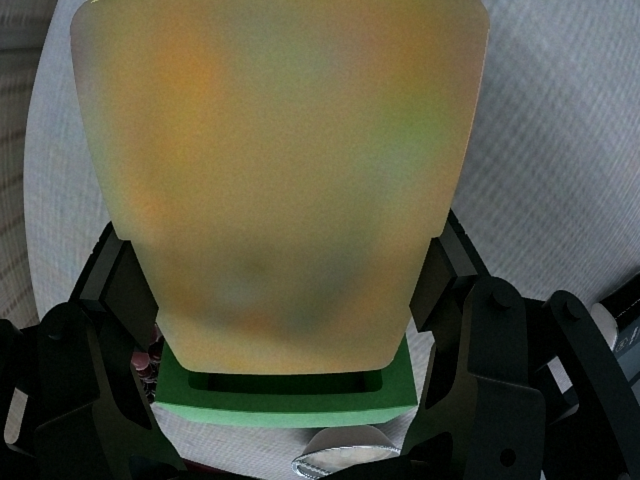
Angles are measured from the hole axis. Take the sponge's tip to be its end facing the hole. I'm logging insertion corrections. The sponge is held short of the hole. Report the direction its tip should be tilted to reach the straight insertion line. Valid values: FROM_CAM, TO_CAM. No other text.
FROM_CAM
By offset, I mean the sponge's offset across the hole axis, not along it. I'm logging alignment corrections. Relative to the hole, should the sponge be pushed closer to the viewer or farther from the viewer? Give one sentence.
It should be pushed closer to the viewer.
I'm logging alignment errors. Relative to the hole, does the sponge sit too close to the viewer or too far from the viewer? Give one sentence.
It sits too far from the viewer.
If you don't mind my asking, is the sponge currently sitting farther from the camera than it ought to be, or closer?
farther
